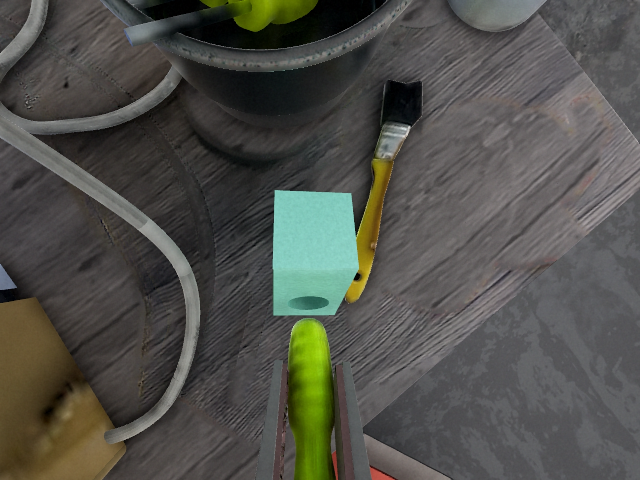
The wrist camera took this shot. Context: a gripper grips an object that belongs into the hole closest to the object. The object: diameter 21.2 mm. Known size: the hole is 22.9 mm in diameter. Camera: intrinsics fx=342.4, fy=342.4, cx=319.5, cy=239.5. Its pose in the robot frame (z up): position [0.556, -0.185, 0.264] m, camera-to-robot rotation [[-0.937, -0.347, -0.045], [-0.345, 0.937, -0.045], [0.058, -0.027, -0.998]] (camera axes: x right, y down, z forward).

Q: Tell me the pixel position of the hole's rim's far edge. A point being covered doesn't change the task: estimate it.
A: x=308, y=309
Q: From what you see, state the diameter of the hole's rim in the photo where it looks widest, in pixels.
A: 42 px
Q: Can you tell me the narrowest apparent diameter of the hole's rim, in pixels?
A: 13 px
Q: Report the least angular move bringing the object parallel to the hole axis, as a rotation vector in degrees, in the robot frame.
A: [-14, -5, -1]
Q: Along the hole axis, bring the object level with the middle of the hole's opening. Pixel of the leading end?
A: x=307, y=301
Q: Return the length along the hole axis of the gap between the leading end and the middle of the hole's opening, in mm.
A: 11.2 mm
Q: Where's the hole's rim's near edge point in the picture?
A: x=308, y=296
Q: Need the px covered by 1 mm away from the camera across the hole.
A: 0.6
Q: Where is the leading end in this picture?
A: x=307, y=322
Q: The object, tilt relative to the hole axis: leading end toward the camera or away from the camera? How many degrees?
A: away, 15°
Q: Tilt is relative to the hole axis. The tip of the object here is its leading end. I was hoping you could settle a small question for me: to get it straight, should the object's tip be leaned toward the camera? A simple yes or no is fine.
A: Yes
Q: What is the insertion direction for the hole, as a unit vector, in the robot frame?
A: [0.32, -0.83, -0.46]
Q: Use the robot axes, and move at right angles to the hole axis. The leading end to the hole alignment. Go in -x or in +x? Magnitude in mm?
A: -x, 0.9 mm
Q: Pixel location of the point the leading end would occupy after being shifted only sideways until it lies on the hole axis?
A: x=308, y=323
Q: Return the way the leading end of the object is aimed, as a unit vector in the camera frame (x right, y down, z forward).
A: [-0.06, -0.72, 0.69]
